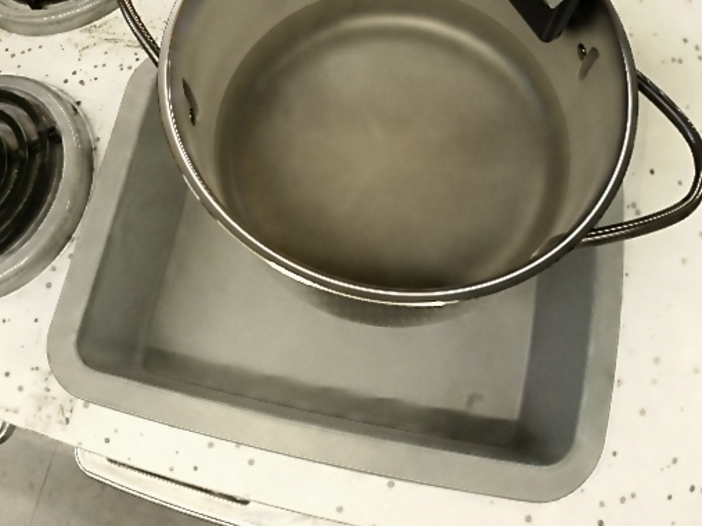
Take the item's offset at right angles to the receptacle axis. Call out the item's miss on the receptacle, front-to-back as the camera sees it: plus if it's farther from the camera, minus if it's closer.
+7.9 mm
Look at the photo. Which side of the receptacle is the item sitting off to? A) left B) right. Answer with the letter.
B
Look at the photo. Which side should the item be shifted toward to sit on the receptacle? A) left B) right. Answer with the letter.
A
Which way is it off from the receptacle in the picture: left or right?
Right
